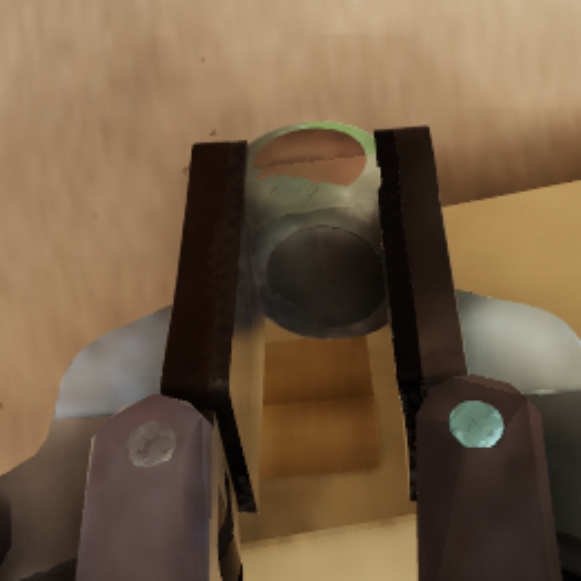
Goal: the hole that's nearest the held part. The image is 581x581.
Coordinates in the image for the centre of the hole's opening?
(288, 404)
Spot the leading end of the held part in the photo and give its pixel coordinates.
(336, 289)
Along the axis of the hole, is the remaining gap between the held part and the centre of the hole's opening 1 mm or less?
no
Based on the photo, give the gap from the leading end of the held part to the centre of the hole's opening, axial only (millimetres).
14.4 mm
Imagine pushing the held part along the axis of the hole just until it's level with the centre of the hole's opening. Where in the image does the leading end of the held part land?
(360, 376)
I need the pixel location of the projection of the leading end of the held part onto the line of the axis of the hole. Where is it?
(262, 317)
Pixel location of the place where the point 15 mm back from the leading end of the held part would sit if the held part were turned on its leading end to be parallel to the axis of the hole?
(309, 191)
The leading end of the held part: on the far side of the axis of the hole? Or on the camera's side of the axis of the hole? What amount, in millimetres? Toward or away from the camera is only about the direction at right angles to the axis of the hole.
far side, 1.0 mm
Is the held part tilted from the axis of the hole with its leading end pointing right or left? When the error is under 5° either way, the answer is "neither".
neither
